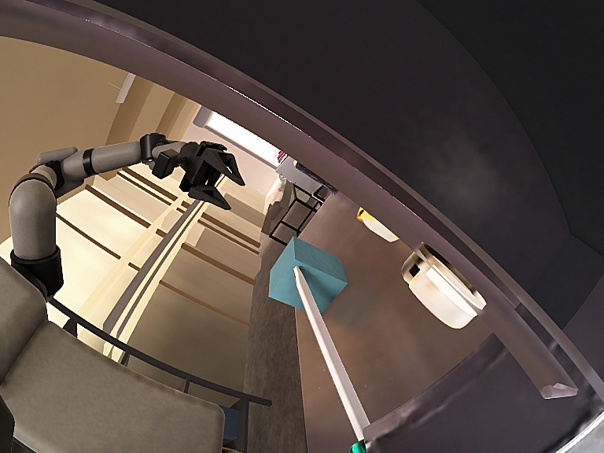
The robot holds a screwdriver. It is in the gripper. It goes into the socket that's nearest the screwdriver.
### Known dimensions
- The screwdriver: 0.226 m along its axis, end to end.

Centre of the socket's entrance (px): [299, 273]
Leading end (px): [294, 268]
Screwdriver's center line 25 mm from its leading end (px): [302, 288]
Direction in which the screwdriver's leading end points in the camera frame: [-0.23, -0.43, 0.88]
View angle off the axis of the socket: 37 degrees
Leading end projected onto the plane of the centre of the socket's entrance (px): [294, 264]

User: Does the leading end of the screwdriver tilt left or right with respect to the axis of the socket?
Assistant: Left

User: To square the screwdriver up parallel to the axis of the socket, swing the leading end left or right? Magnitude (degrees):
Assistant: 9 degrees right

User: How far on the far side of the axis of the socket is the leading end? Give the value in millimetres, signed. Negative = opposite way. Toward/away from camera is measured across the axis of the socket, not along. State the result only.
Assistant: -8.9

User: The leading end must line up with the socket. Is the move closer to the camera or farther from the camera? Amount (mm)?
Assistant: 8.9 mm farther
